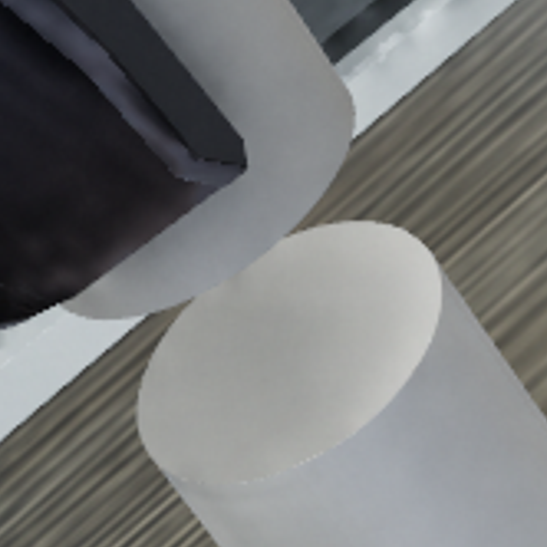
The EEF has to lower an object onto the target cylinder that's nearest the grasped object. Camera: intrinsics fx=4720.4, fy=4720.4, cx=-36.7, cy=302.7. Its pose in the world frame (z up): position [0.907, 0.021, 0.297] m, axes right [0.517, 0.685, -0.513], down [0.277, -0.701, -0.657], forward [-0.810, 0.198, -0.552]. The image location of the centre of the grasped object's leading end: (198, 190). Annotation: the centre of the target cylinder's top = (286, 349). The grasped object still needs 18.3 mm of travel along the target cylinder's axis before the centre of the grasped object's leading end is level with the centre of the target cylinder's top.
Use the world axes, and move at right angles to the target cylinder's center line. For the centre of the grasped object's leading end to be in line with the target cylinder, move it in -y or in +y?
-y
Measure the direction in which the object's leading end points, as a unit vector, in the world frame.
[0.07, -0.03, -1.00]
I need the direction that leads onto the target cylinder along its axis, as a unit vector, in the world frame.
[0.00, 0.00, -1.00]
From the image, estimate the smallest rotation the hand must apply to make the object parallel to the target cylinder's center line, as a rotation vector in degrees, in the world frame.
[2, 4, 0]
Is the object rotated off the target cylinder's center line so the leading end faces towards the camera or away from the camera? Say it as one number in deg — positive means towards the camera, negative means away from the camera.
4.5
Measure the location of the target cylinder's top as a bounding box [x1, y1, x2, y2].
[135, 222, 440, 481]
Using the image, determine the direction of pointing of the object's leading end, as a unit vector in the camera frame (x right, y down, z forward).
[0.53, 0.70, 0.49]
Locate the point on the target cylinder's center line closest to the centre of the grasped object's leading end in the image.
(179, 203)
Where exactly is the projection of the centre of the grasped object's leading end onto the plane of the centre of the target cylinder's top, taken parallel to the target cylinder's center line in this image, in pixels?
(304, 337)
